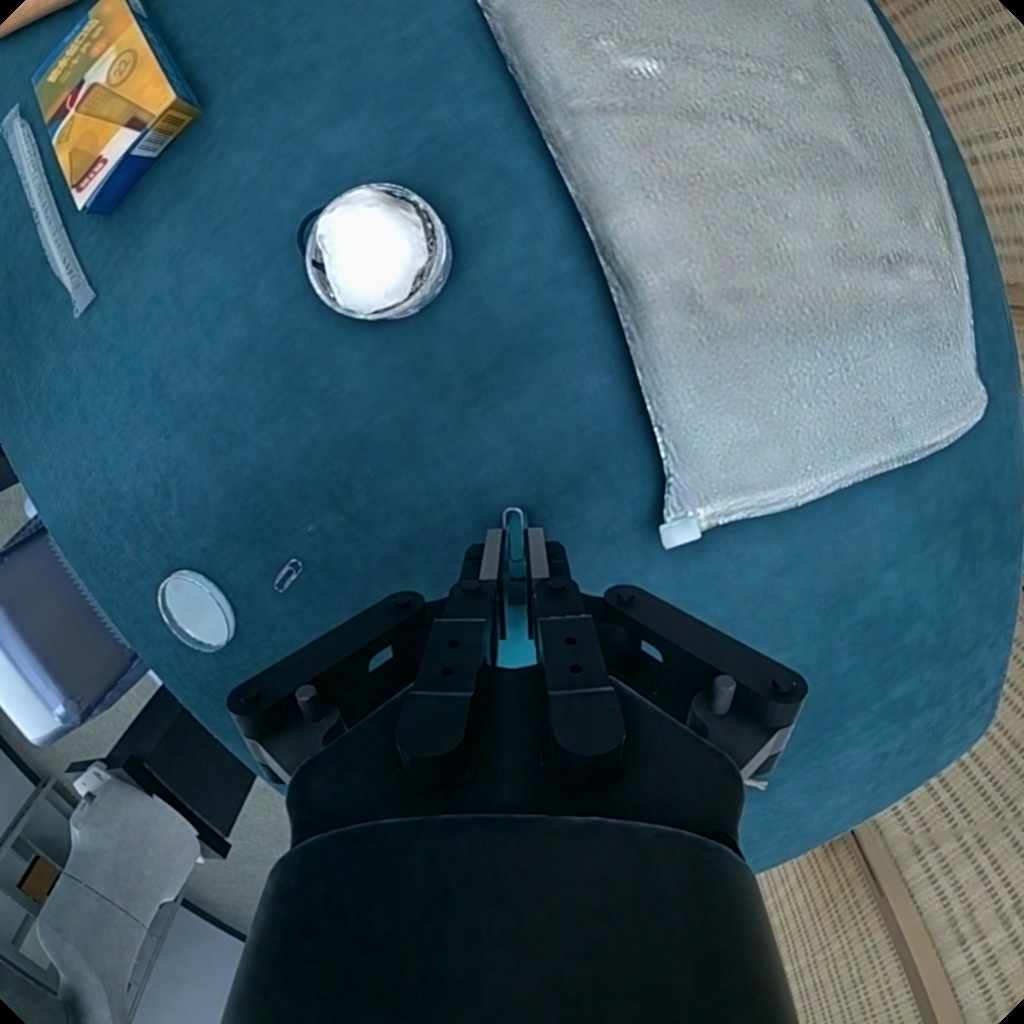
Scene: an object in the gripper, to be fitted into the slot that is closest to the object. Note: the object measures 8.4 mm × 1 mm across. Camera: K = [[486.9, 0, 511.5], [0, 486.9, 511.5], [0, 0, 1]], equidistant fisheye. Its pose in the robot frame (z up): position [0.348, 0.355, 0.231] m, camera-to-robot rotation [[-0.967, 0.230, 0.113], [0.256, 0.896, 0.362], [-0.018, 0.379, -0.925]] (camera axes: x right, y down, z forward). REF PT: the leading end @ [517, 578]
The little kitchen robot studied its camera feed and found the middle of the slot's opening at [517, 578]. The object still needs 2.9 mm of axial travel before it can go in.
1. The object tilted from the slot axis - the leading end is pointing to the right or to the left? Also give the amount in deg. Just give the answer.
4° right
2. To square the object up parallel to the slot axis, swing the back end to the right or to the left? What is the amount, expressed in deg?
4° right
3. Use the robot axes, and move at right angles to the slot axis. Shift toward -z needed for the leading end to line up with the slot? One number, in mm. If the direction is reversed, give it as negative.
5.2
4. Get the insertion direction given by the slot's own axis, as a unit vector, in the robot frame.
[0.28, 0.96, 0.00]
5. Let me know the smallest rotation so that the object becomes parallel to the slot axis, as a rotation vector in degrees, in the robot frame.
[0, 0, -4]
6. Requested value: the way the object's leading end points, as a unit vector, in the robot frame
[0.21, 0.98, 0.01]
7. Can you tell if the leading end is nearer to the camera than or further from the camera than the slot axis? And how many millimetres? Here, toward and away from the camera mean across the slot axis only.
5.2 mm nearer
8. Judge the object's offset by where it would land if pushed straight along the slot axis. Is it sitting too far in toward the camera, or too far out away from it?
Too far in toward the camera
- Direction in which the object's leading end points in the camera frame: [0.05, 0.93, 0.37]
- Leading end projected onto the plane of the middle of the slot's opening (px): [517, 585]
